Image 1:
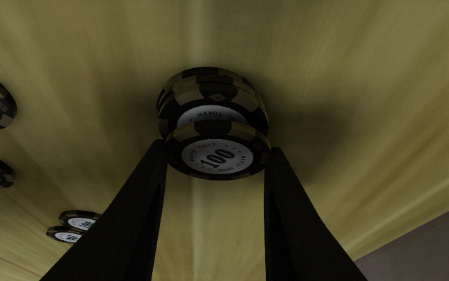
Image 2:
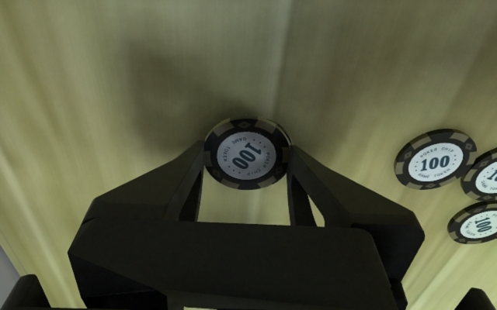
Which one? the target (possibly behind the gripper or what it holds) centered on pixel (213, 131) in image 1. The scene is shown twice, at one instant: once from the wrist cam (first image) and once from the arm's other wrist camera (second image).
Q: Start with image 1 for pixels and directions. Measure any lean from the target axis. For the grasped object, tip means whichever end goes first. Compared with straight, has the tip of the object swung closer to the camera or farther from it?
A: closer

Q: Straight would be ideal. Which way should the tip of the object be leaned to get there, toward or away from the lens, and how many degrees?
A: Away from the lens, 5°

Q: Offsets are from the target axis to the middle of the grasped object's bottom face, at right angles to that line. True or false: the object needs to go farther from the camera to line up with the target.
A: False

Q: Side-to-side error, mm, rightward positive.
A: 2.1 mm

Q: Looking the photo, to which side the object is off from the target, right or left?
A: Right
